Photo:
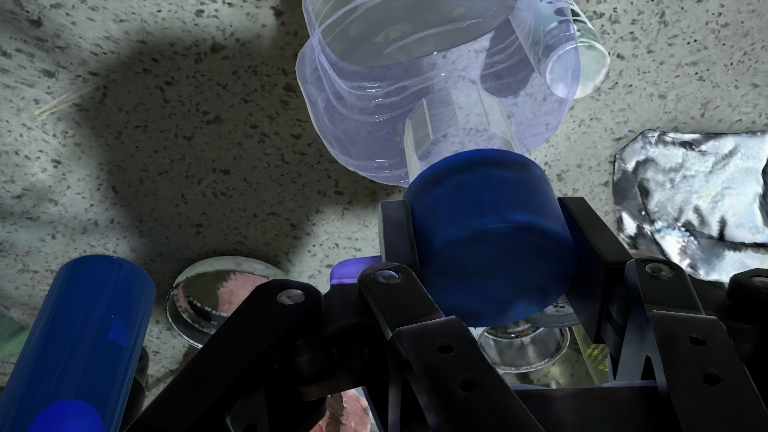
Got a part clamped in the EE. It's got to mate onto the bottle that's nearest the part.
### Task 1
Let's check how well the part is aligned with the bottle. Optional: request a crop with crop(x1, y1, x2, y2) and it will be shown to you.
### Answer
crop(280, 0, 670, 390)
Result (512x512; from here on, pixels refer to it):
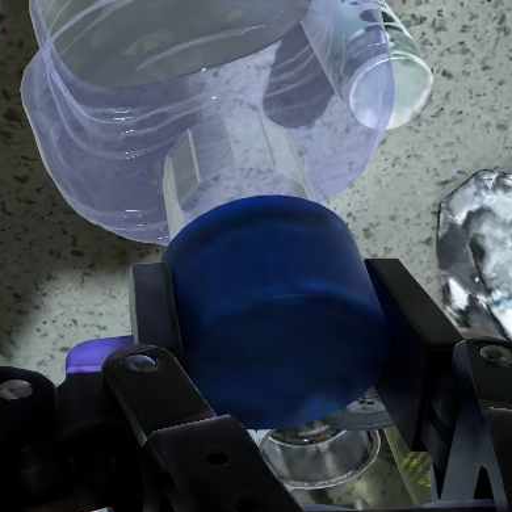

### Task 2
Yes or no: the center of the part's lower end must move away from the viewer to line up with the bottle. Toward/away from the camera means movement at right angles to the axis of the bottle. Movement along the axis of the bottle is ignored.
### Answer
Yes

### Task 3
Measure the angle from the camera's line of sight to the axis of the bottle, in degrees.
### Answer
39 deg

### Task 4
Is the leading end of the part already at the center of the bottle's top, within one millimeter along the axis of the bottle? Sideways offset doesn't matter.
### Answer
No

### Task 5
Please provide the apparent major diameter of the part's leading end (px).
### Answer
202 px

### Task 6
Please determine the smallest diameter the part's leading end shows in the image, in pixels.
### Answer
136 px

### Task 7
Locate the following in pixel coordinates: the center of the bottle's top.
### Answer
[244, 225]

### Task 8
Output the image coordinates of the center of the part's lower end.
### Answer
[255, 268]

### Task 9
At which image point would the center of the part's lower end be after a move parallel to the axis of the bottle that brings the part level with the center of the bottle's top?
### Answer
[236, 194]

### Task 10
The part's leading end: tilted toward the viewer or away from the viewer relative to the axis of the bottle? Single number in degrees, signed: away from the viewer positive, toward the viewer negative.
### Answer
-6

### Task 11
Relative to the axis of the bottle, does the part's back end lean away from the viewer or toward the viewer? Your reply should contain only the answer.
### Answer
Away
